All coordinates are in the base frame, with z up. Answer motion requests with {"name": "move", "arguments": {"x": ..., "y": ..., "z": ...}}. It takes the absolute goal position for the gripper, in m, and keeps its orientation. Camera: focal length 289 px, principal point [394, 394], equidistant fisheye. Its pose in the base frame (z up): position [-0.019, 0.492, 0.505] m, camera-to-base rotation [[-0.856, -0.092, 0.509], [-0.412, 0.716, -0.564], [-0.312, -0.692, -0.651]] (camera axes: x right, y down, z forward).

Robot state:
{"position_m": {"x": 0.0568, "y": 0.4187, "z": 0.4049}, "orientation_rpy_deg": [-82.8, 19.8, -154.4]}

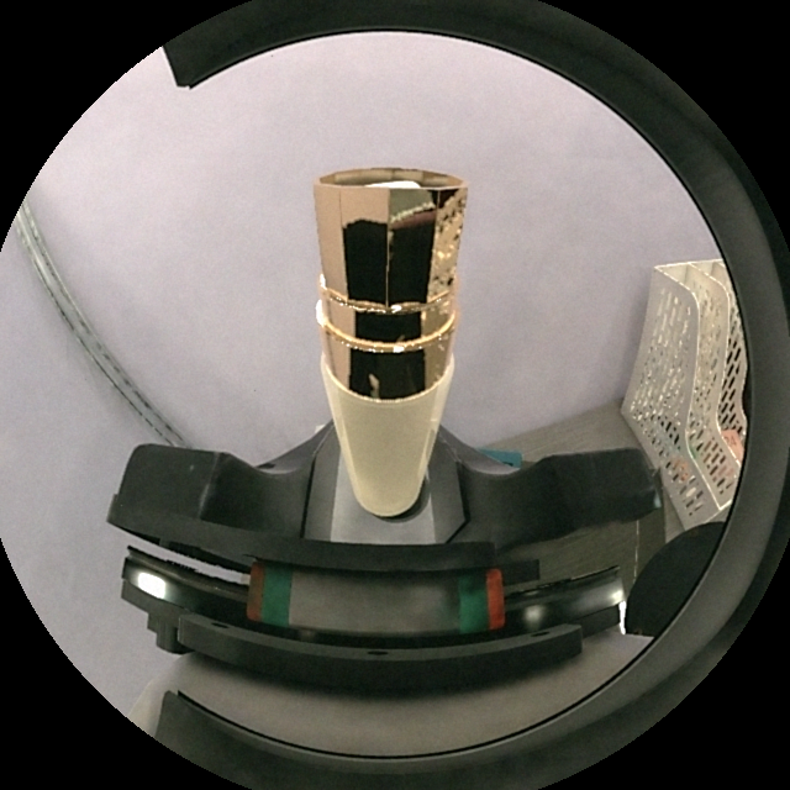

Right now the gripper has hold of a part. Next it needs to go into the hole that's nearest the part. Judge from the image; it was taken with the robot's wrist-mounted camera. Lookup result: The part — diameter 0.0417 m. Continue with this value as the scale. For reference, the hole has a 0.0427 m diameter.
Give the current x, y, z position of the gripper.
{"x": 0.0568, "y": 0.4187, "z": 0.4049}
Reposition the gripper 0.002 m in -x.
{"name": "move", "arguments": {"x": 0.0548, "y": 0.4187, "z": 0.4049}}
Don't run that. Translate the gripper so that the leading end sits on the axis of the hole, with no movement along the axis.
{"name": "move", "arguments": {"x": 0.0526, "y": 0.4131, "z": 0.4032}}
